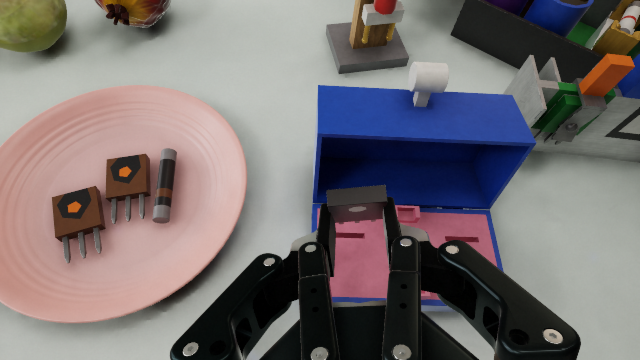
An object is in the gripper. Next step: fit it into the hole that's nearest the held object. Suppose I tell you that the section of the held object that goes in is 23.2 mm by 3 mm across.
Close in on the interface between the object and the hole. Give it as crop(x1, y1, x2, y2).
crop(310, 160, 420, 270)
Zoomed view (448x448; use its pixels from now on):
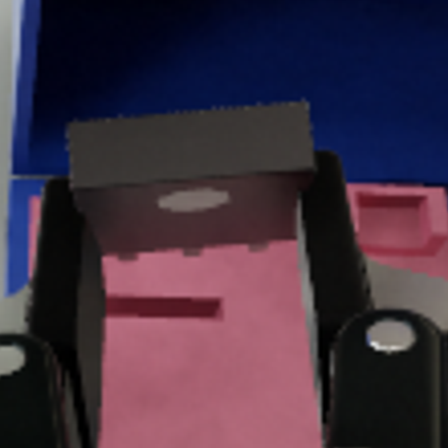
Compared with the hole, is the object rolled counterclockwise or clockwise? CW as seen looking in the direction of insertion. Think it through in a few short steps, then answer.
Across its lower end, its midline runs from (122, 259) to (261, 247)
Matched to the hole, that would run from (122, 254) to (261, 252)
So it's rolled about 4° counterclockwise
So: Counterclockwise
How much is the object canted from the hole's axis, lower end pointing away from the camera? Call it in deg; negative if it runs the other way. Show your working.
If it were straight, the object would be seen about 24° from end-on
It's seen about 14° from end-on
Its rear end leans 24 - 14 = 10° towards the camera, so its lower end points away from the camera
So: 10
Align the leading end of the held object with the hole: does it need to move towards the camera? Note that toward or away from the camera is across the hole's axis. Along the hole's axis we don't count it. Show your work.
Lower end at (191, 253), hole at (152, 307)
Gap along the axis ≈ 34.5 mm
Pushed straight in, it lands at (164, 330)
Its miss has a component of 17.8 px towards the camera
Scale that way ≈ 5.3 px/mm
Offset = 17.8 / 5.3 = 3.4 mm
So: No
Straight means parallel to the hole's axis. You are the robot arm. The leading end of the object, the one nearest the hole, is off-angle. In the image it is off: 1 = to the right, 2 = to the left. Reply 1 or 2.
1
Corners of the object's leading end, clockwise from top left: (122, 253), (260, 241), (262, 253), (123, 264)
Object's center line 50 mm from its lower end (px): (190, 155)
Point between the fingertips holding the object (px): (195, 216)
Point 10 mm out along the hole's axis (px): (159, 285)
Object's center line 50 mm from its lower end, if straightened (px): (247, 100)
